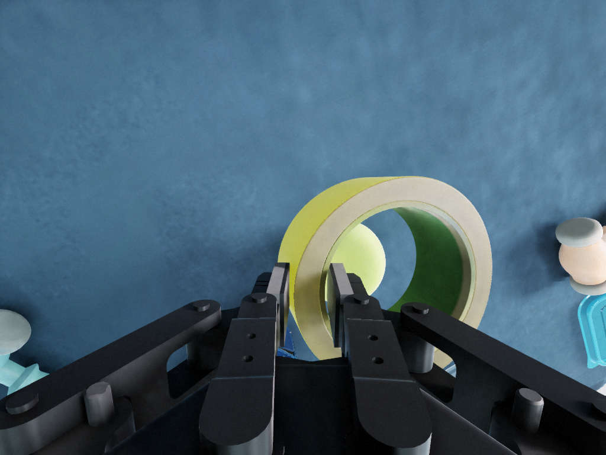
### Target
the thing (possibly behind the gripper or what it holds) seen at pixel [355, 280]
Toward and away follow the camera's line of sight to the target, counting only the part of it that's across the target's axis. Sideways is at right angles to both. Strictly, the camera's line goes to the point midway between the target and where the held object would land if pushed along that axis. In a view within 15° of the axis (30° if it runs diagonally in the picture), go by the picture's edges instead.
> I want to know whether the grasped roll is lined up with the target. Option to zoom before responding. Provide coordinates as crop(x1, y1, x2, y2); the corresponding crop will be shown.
crop(220, 170, 460, 410)
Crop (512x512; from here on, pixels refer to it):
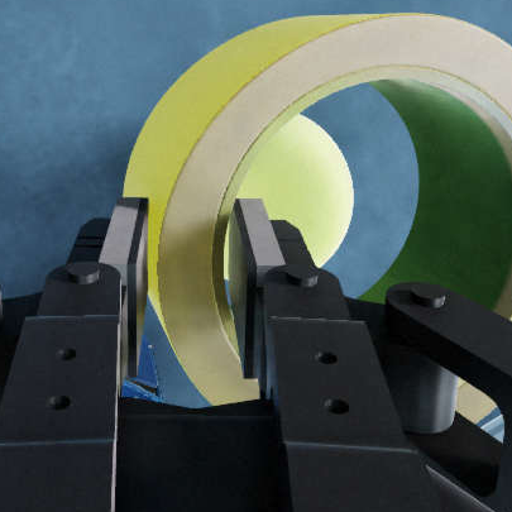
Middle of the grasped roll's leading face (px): (301, 194)
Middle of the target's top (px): (289, 236)
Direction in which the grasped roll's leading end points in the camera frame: [-0.22, -0.14, 0.97]
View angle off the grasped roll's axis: 27°
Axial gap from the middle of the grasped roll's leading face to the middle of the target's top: 14 mm
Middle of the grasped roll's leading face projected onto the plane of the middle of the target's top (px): (285, 175)

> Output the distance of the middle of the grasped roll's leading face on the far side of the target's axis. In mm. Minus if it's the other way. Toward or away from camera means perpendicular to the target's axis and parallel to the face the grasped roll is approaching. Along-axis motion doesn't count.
-19

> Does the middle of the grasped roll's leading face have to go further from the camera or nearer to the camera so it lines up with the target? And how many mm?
19 mm further

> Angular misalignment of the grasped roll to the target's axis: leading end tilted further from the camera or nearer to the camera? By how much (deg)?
6° further

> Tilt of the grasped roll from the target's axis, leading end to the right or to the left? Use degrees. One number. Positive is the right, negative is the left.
-8

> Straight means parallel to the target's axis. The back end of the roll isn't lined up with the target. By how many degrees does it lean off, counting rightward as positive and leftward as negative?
+8°
